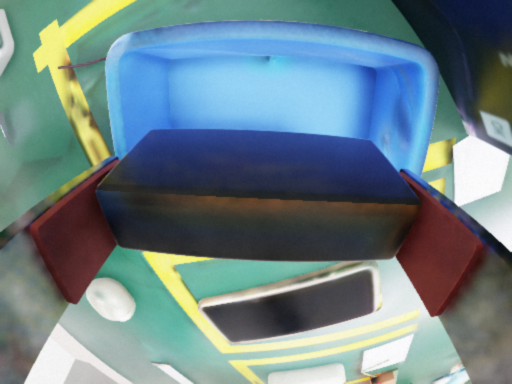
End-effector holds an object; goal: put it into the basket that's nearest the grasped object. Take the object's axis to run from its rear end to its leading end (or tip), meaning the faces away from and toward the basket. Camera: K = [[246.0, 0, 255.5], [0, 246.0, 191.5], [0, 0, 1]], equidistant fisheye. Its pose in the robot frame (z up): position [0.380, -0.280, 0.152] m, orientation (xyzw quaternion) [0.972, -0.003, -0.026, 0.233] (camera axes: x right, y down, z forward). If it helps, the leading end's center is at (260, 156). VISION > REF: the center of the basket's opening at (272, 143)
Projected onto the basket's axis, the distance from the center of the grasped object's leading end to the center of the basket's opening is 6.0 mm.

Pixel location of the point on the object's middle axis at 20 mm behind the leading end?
(259, 185)
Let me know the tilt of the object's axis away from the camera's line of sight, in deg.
27.4
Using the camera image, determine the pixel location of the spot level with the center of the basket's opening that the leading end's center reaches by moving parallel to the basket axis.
(260, 152)
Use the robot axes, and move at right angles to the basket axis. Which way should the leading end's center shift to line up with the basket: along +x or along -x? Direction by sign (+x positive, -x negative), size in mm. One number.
4.7
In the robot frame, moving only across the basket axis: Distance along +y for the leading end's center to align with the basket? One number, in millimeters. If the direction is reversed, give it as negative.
3.5
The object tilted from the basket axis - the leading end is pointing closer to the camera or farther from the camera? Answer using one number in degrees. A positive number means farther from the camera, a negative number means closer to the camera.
-8.7
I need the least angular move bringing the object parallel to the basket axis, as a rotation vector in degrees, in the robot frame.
[-9, -1, 0]
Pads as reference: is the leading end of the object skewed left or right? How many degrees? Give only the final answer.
0.4 deg right
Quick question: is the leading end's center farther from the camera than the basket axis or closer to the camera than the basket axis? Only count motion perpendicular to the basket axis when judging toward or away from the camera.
Farther
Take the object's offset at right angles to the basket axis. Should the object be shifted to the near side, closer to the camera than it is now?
Yes
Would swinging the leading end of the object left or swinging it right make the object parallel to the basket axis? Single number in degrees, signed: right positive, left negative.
1.5
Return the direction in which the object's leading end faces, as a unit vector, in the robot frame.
[-0.02, 0.15, -0.99]
